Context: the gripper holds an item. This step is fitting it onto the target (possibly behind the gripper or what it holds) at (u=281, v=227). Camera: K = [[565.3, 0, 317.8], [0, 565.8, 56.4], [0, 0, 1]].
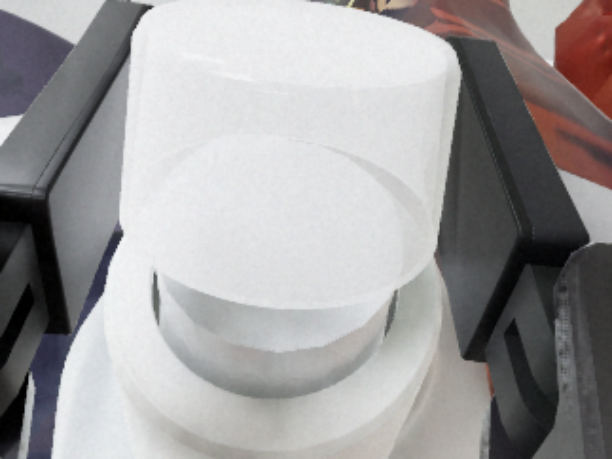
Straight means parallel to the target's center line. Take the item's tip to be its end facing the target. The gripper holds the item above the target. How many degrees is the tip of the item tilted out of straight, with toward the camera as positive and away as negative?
+21°
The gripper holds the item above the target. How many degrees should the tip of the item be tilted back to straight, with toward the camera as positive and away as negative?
-21°
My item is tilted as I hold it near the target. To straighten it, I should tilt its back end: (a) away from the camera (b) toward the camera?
b
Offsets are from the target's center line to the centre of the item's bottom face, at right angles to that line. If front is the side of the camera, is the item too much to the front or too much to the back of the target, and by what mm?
Too much to the front, 3.1 mm.
